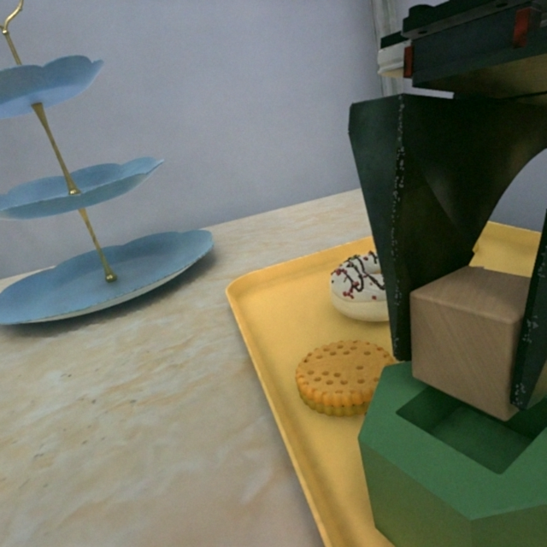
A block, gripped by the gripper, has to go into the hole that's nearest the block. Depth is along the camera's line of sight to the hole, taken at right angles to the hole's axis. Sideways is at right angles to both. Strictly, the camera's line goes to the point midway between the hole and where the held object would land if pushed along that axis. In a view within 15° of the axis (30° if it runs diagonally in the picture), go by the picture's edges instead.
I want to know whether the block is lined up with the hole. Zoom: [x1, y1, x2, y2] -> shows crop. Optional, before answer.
[217, 217, 547, 547]
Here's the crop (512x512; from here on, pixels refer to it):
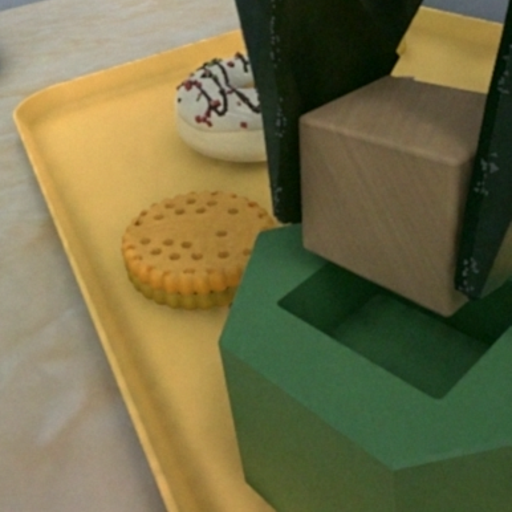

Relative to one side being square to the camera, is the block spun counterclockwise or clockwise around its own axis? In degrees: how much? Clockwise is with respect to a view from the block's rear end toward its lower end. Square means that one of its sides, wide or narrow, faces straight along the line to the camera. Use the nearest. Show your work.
Across its lower end, its midline runs from (345, 220) to (493, 282)
Square to the camera, that would run from (332, 237) to (501, 260)
So it's rolled about 29° clockwise
So: clockwise, 29 degrees

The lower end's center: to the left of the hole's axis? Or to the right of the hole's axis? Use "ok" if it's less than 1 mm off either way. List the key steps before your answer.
Lower end at (412, 248), hole at (400, 299)
Gap along the axis ≈ 2.7 mm
Pushed straight in, it lands at (412, 259)
Its miss has a component of 14.5 px right
Scale that way ≈ 5.87 px/mm
Offset = 14.5 / 5.87 = 2.5 mm
So: right

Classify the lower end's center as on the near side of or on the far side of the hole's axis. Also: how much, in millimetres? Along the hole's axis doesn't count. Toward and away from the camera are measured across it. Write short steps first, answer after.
Lower end at (412, 248), hole at (400, 299)
Gap along the axis ≈ 2.7 mm
Pushed straight in, it lands at (412, 259)
Its miss has a component of 40.4 px to the far side
Scale that way ≈ 3.43 px/mm
Offset = 40.4 / 3.43 = 11.8 mm
So: far side, 11.8 mm

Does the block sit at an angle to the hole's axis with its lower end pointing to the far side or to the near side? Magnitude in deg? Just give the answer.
near side, 3 degrees

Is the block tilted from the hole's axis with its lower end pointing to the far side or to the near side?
near side

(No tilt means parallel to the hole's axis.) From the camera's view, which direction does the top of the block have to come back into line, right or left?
Left

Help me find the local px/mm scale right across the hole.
6.1

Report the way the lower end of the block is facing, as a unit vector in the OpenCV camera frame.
[0.14, 0.94, 0.32]

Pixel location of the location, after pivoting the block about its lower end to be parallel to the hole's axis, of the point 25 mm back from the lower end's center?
(406, 136)

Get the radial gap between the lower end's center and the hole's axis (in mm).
12.0 mm
